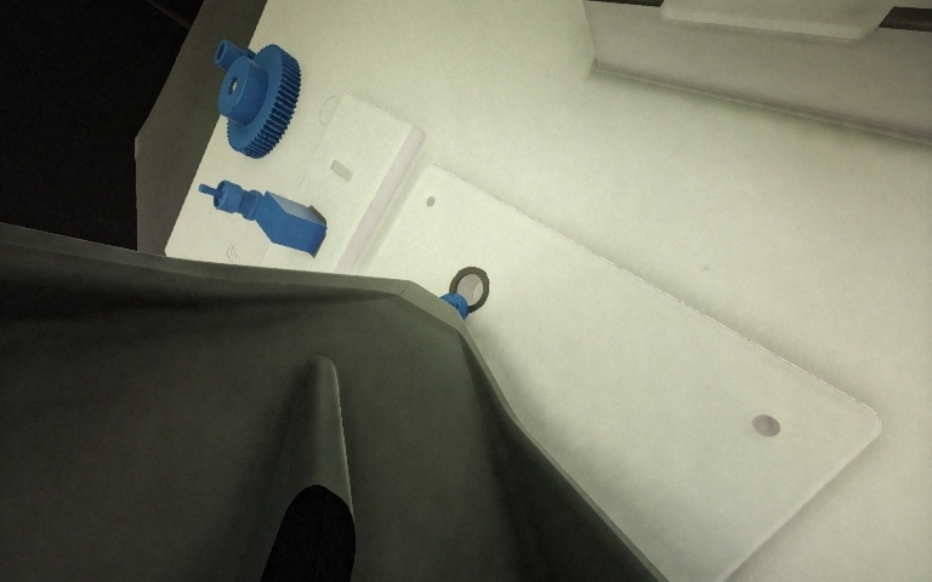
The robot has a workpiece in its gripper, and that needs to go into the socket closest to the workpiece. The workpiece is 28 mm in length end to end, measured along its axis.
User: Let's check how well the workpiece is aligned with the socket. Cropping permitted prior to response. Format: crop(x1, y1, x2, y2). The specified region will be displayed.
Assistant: crop(400, 260, 530, 390)
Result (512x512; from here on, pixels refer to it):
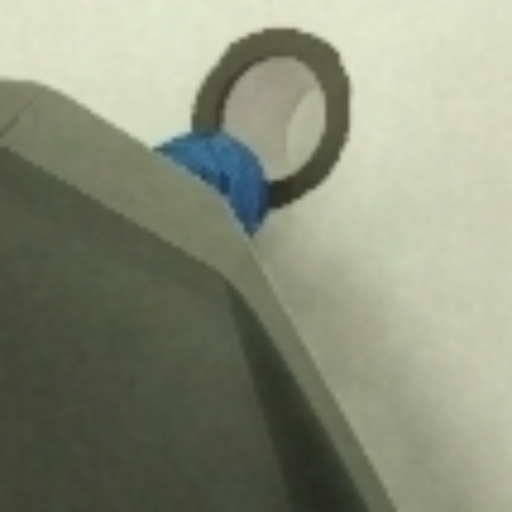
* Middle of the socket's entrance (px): (269, 117)
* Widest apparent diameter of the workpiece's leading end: 127 px
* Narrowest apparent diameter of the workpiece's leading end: 117 px
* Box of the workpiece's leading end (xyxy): [149, 129, 269, 251]
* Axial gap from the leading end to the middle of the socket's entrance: 4.5 mm
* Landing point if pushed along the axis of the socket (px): (245, 197)
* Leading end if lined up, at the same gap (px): (232, 107)

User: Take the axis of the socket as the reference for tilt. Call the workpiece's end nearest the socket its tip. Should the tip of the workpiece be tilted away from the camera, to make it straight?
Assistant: No

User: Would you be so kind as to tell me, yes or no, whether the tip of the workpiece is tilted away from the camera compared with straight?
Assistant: Yes

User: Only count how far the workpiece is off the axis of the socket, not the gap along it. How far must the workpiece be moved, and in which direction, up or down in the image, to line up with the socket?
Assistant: 5.7 mm up

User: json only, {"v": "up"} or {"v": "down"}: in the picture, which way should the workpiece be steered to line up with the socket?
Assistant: {"v": "up"}

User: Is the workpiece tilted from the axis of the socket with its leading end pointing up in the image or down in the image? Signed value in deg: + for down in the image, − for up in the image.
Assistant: -14

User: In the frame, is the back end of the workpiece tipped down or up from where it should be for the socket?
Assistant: down
